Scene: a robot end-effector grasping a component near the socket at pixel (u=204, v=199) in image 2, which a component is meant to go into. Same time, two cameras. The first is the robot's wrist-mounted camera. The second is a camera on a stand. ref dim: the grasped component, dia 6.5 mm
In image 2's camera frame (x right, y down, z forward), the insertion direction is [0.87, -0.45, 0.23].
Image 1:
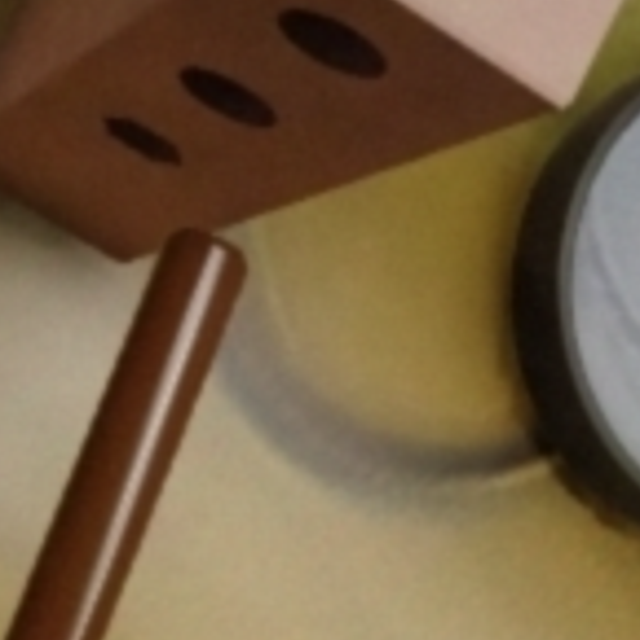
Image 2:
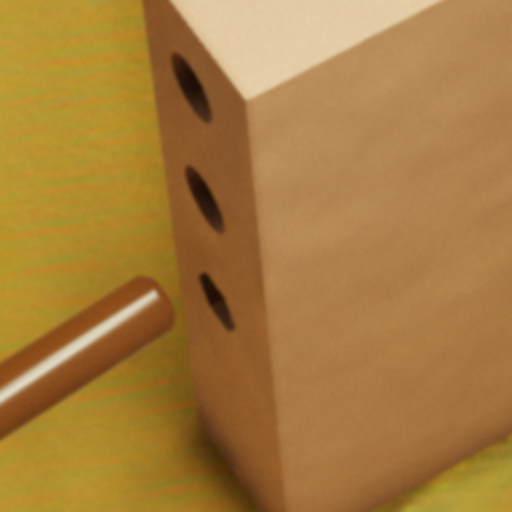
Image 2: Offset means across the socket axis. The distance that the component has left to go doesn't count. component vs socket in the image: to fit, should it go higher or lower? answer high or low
high

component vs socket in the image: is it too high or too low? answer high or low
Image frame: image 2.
low

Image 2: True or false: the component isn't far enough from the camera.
False

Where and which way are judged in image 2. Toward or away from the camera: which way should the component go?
Toward the camera

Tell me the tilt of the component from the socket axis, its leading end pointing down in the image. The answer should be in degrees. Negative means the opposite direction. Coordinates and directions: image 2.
-4.7

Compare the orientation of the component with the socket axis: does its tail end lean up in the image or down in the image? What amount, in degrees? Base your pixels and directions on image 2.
down, 4.7°

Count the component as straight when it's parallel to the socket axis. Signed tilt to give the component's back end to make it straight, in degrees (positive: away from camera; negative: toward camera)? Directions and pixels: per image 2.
+3.7°
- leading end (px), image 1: (211, 243)
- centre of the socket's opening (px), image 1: (227, 97)
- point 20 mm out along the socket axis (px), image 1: (96, 343)
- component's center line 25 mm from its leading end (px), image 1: (84, 563)
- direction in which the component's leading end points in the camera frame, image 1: [0.36, -0.92, 0.16]
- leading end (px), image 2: (160, 298)
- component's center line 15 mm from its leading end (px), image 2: (36, 378)
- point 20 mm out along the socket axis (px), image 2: (29, 291)
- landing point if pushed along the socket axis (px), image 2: (233, 260)
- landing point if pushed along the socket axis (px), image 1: (262, 145)

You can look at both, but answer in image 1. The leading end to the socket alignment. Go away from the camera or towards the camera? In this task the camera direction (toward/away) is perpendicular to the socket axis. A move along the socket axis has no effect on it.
towards

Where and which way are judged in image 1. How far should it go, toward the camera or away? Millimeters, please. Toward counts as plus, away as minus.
+6 mm
